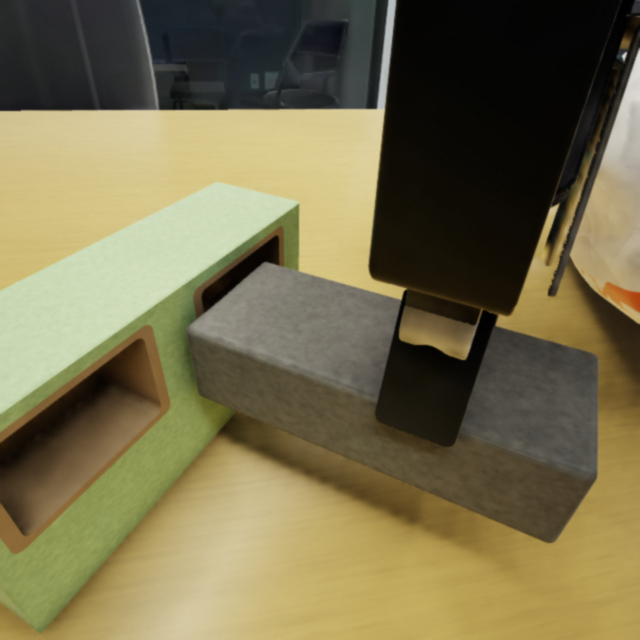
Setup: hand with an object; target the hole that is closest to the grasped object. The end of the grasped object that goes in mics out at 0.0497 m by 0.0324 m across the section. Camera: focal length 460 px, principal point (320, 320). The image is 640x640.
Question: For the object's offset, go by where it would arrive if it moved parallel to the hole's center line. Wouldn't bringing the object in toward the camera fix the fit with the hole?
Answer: No

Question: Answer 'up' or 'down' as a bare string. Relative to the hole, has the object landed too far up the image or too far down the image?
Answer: down

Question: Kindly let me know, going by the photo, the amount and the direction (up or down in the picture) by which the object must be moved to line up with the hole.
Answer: Up, 12.5 mm

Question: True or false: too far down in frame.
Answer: True
